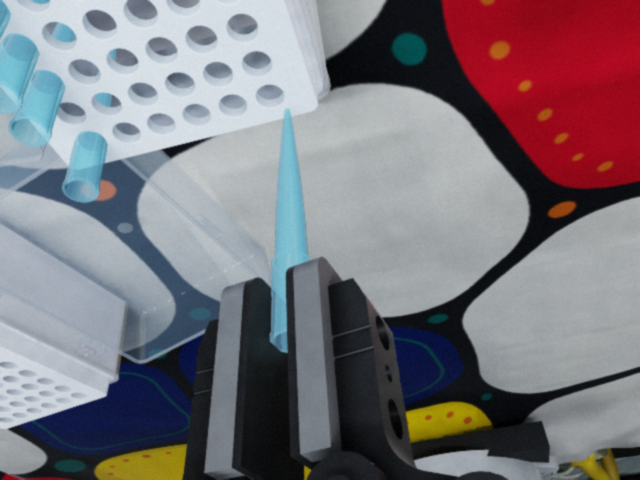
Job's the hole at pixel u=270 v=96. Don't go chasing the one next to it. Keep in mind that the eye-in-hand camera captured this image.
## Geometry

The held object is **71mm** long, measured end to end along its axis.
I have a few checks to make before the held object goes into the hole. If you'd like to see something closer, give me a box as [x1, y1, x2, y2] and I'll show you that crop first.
[200, 60, 340, 200]
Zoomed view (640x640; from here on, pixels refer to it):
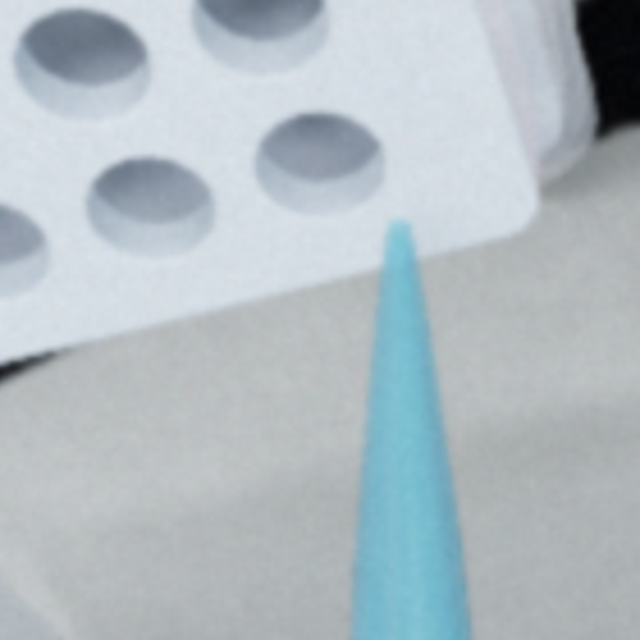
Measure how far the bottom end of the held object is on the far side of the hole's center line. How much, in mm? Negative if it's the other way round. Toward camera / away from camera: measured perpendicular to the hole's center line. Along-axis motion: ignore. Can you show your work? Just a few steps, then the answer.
Leading end at x=399, y=229, hole at x=320, y=168
Gap along the axis ≈ 3.3 mm
Pushed straight in, it lands at x=397, y=194
Its miss has a component of 27.2 px away from the camera
Scale that way ≈ 13.68 px/mm
Offset = 27.2 / 13.68 = 2.0 mm
Answer: 2.0
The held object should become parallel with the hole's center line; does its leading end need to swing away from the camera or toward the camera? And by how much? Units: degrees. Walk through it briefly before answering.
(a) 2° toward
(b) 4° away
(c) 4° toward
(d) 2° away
If it were straight, the held object would be seen about 39° from end-on
It's seen about 37° from end-on
Its rear end leans 39 - 37 = 2° toward the camera, so its leading end points away from the camera
Answer: a
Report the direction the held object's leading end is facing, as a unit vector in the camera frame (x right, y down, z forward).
[-0.05, -0.77, 0.64]
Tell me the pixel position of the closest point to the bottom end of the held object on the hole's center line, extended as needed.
x=321, y=204
